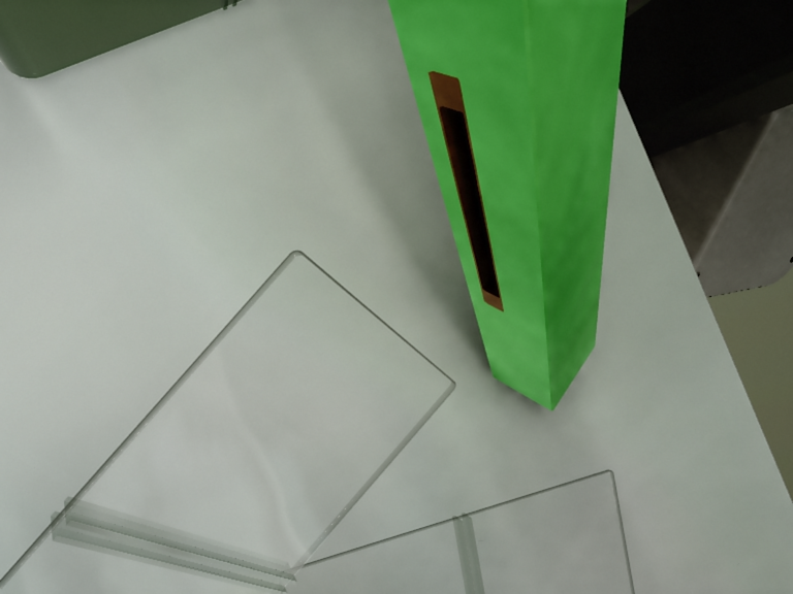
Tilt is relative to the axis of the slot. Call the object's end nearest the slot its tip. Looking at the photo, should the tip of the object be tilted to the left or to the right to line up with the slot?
To the left.
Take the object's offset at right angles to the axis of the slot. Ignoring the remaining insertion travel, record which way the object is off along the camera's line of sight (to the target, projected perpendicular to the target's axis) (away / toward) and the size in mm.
Away, 5 mm
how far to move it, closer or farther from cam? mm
closer, 5 mm
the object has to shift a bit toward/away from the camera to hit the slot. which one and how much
toward, 5 mm
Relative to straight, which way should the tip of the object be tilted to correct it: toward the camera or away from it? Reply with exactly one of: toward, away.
away
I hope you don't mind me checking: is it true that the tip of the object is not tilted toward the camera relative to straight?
No
